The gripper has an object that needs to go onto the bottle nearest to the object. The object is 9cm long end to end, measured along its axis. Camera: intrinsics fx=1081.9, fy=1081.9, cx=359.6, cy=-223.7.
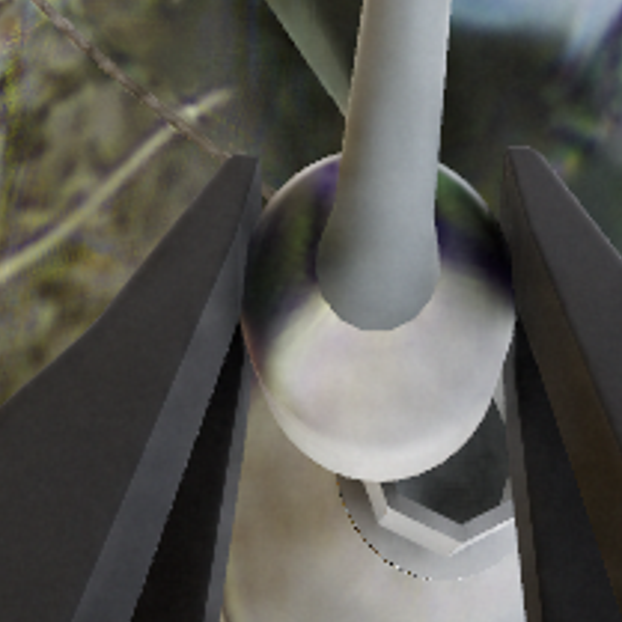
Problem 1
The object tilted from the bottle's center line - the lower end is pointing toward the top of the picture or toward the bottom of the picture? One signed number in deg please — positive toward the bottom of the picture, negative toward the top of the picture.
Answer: 1
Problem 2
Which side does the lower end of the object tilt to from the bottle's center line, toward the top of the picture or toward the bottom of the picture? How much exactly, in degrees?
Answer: 1 degree down
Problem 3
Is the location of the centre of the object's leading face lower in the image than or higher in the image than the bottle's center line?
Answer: Higher
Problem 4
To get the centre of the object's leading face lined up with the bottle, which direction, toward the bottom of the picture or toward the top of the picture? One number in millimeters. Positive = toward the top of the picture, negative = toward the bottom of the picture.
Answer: -6.8
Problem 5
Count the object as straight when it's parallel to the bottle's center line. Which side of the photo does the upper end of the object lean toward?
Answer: The left.
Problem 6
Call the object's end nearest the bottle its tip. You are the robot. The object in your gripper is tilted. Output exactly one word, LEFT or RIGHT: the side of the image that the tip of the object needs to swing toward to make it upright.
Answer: LEFT
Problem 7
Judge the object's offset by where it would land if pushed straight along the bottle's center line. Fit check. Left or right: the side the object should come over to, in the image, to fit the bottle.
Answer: Right
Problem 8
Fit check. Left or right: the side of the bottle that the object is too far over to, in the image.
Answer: Left
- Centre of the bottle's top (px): (456, 425)
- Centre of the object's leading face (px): (377, 336)
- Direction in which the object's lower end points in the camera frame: [0.01, 0.66, 0.75]
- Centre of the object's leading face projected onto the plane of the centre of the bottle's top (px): (374, 350)
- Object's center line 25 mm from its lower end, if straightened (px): (397, 263)
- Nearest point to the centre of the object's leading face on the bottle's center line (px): (463, 413)
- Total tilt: 4 degrees
